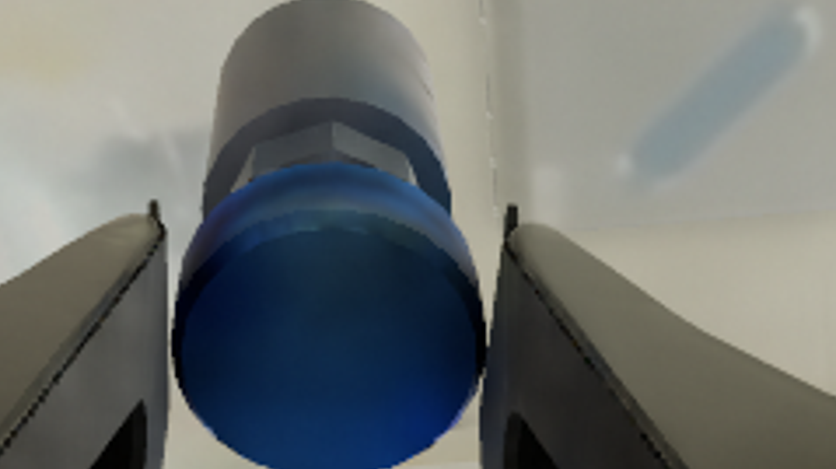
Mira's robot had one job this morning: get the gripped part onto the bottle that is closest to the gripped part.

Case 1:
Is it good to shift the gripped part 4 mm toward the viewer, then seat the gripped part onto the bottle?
No. That move goes the wrong way. Shift the gripped part 4 mm away from the viewer. Then push it straight on.
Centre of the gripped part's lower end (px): [327, 299]
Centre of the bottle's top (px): [327, 248]
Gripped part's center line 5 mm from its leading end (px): [328, 328]
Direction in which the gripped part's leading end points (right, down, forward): [0.00, -0.51, 0.86]
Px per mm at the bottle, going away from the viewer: 9.3
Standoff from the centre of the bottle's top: 18 mm
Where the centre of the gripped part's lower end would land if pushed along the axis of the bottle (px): [327, 210]
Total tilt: 1°
